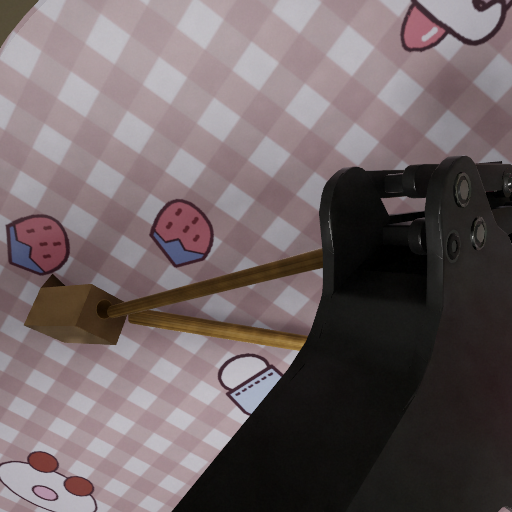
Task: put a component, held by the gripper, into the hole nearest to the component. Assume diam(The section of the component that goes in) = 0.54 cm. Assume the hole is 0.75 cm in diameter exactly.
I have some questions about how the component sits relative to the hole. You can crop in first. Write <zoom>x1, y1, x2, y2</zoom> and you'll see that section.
<zoom>80, 250, 180, 350</zoom>
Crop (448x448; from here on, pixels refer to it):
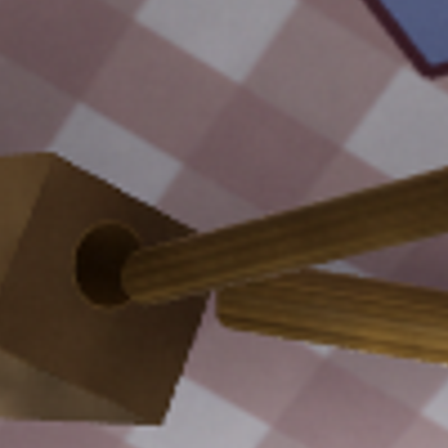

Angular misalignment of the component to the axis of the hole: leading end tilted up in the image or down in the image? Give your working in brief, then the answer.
Leading end at (134, 280)
20 mm back along its center line: (312, 234)
If it were straight, that would be at (276, 277)
The difference has a component of 42.7 px up in the image
At about 11.59 px/mm, that's 42.7 / 11.59 = 3.7 mm
Its rear end leans asin(3.7 / 20) = 11° that way, so its leading end points down in the image
Final answer: Down

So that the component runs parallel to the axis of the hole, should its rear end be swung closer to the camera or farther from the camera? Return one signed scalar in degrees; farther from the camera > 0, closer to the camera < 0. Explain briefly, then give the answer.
If it were straight, the component would be seen about 36° from end-on
It's seen about 50° from end-on
Its rear end leans 50 - 36 = 14° farther from the camera, so its leading end points closer to the camera
Final answer: -14

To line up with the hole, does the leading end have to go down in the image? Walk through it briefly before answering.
Leading end at (134, 280), hole at (109, 265)
Gap along the axis ≈ 2.0 mm
Pushed straight in, it lands at (121, 280)
Its miss has a component of 15.1 px down in the image
Scale that way ≈ 10.99 px/mm
Offset = 15.1 / 10.99 = 1.4 mm
Final answer: No

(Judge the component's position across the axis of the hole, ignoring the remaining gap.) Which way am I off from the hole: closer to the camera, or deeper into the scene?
Deeper into the scene.

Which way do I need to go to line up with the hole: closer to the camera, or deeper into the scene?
Closer to the camera.
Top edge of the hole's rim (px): (110, 223)
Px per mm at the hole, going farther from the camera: 9.4
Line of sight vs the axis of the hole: 35°
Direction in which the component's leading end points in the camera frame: [-0.89, 0.24, 0.38]
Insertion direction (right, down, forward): [-0.79, 0.08, 0.61]
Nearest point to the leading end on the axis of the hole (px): (122, 265)
